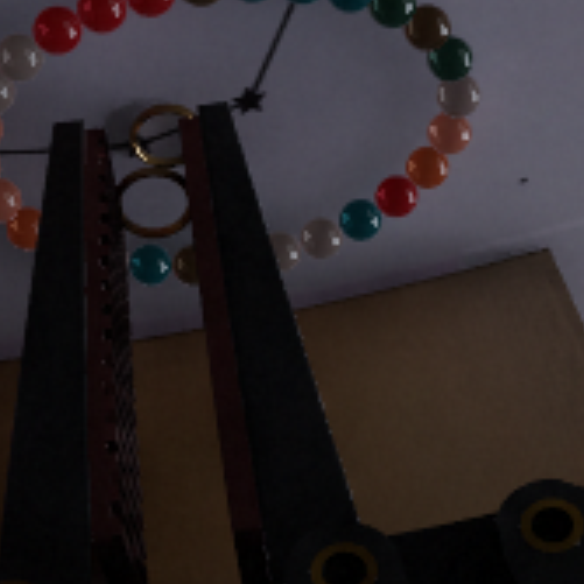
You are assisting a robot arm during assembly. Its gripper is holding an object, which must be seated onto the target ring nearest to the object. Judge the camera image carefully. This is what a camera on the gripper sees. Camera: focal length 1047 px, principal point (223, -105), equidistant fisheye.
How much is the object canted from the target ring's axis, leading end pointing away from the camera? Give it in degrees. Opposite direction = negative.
7
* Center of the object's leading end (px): (151, 200)
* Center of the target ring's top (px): (169, 141)
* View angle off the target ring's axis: 36°
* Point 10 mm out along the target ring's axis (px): (173, 178)
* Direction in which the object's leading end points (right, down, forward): [-0.09, -0.27, 0.96]
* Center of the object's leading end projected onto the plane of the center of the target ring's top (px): (146, 140)
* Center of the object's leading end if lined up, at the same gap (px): (176, 201)
